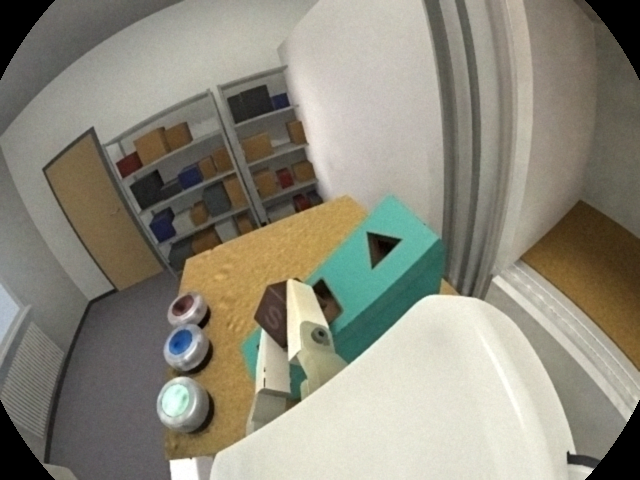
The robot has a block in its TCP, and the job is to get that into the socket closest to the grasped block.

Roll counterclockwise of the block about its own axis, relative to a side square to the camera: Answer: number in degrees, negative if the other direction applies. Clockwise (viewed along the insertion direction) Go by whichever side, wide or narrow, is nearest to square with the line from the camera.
30

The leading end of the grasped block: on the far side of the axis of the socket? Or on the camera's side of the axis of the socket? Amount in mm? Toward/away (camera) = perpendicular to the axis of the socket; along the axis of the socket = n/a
camera's side, 0.6 mm

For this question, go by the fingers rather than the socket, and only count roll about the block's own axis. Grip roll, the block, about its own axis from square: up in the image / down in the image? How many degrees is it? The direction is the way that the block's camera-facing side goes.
up, 7°

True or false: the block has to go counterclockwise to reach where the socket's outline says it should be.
False.

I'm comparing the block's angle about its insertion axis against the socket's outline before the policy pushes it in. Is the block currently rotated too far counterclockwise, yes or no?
Yes.

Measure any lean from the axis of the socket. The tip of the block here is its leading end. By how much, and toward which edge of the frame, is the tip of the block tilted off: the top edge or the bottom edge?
21° toward the top edge

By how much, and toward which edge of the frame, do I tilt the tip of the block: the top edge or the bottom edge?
21° toward the bottom edge

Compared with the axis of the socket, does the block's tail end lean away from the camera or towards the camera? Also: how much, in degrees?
towards, 7°
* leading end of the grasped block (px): (303, 305)
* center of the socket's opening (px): (317, 307)
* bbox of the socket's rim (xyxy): [295, 277, 342, 337]
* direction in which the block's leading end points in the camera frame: [0.54, -0.05, 0.84]
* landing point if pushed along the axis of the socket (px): (317, 308)
